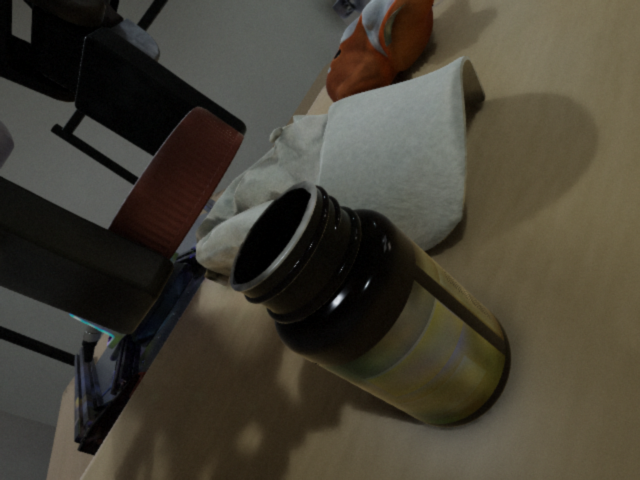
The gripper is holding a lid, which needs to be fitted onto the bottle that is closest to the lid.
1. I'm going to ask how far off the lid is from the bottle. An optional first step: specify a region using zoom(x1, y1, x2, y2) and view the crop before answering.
zoom(30, 120, 380, 470)
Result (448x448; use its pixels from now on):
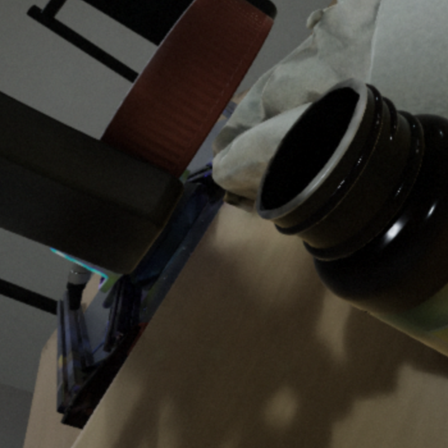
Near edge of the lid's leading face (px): (212, 128)
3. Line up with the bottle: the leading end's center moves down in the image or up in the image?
Up
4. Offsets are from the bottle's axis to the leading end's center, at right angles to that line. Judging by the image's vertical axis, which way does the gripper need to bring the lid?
Up
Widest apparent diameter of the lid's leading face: 240 px
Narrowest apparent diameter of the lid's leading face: 12 px
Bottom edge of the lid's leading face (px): (145, 219)
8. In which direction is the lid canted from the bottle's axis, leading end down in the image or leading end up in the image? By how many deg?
Up, 4°
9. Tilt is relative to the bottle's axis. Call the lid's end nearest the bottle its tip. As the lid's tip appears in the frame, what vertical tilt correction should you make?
Tip tilted down
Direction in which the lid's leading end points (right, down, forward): [0.78, 0.50, 0.37]
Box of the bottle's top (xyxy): [254, 76, 363, 218]
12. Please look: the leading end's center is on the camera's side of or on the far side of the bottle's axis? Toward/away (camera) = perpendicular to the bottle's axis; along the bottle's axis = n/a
Camera's side
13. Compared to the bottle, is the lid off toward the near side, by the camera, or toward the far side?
Toward the near side, 6 mm.
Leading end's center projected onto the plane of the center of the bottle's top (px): (296, 175)
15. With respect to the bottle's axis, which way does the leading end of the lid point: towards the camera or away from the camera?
Towards
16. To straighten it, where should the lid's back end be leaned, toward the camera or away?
It should be leaned toward the camera.
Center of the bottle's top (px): (306, 144)
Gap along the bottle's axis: 19 mm
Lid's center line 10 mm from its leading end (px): (155, 86)
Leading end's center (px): (209, 118)
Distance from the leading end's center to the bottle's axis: 9 mm
